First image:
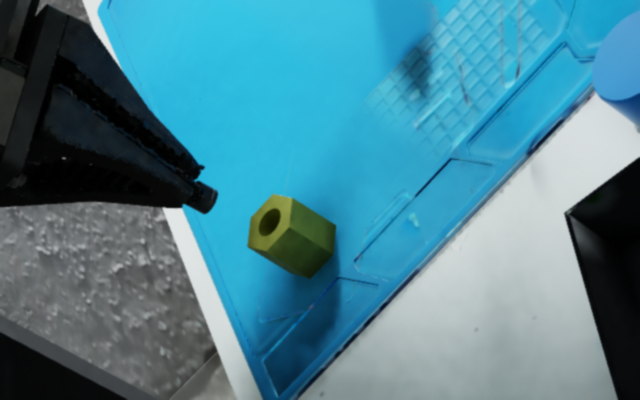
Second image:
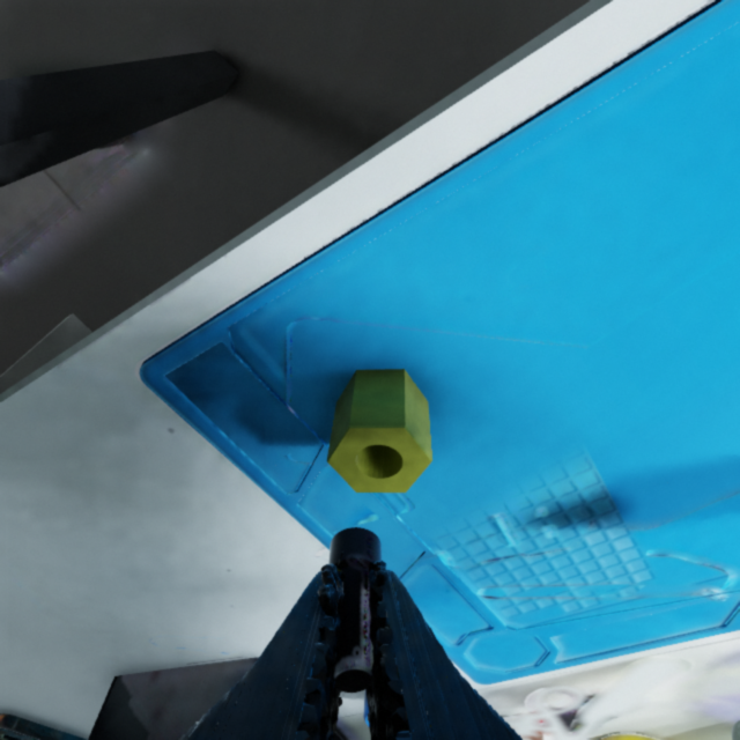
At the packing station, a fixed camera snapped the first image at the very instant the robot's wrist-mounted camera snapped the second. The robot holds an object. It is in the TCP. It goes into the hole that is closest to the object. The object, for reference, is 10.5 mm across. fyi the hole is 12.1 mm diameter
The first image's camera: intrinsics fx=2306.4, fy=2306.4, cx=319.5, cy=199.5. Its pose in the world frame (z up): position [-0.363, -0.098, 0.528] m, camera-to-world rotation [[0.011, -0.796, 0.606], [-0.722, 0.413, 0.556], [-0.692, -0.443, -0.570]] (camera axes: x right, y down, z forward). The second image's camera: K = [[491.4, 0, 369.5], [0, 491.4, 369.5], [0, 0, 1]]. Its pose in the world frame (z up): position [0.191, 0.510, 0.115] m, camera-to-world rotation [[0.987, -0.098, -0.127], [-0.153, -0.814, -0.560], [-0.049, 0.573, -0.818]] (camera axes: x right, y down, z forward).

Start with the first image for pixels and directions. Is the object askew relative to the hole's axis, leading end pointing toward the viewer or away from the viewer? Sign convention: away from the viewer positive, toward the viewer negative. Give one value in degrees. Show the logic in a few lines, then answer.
Leading end at [209, 202]
10 mm back along its center line: [188, 190]
If it were straight, that would be at [191, 190]
The difference has a component of 2.4 px away from the viewer
At about 1.39 px/mm, that's 2.4 / 1.39 = 1.7 mm
Its back end leans asin(1.7 / 10) = 10° that way, so its leading end points toward the viewer
=> -10
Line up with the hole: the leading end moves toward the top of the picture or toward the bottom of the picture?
Up
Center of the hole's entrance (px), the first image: [269, 222]
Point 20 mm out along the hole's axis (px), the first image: [233, 199]
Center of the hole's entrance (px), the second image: [379, 462]
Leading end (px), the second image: [355, 546]
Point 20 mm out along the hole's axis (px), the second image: [376, 527]
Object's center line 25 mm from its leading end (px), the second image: [354, 663]
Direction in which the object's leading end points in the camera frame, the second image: [-0.02, -0.42, 0.91]
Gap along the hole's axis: 27.9 mm
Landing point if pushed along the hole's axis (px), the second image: [363, 450]
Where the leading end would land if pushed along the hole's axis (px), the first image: [261, 233]
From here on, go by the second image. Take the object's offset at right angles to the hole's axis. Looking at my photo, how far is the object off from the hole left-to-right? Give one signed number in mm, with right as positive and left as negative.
-4.1 mm
